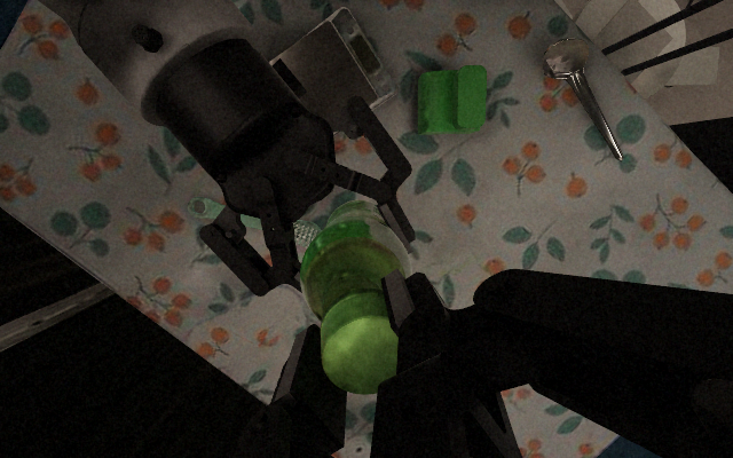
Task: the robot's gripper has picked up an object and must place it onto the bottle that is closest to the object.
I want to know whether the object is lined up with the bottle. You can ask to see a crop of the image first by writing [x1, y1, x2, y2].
[300, 250, 470, 420]
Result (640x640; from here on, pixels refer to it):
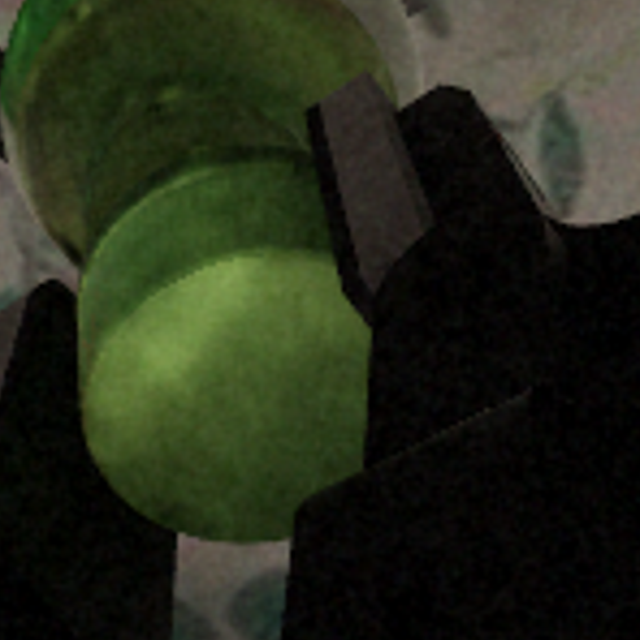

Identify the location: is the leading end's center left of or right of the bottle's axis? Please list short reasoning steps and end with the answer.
Leading end at (242, 286), bottle at (199, 259)
Gap along the axis ≈ 18.3 mm
Pushed straight on, it lands at (243, 210)
Its miss has a component of 41.2 px right
Scale that way ≈ 9.38 px/mm
Offset = 41.2 / 9.38 = 4.4 mm
So: Right

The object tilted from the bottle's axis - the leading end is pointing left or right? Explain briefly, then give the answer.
Leading end at (242, 286)
10 mm back along its center line: (255, 355)
If it were straight, that would be at (241, 337)
The difference has a component of 14.7 px right
At about 11.68 px/mm, that's 14.7 / 11.68 = 1.3 mm
Its rear end leans asin(1.3 / 10) = 7° that way, so its leading end points left
So: Left

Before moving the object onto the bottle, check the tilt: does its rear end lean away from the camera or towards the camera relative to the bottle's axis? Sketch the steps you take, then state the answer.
Leading end at (242, 286)
10 mm back along its center line: (255, 355)
If it were straight, that would be at (241, 337)
The difference has a component of 18.3 px away from the camera
At about 10.8 px/mm, that's 18.3 / 10.8 = 1.7 mm
Its rear end leans asin(1.7 / 10) = 10° that way, so its leading end points towards the camera
So: Away

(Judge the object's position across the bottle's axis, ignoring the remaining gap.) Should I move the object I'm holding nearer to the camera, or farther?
I should move it farther.

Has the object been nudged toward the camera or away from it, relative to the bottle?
Toward it
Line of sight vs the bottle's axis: 24°
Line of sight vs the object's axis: 36°
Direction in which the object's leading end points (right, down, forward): [-0.12, -0.34, 0.93]
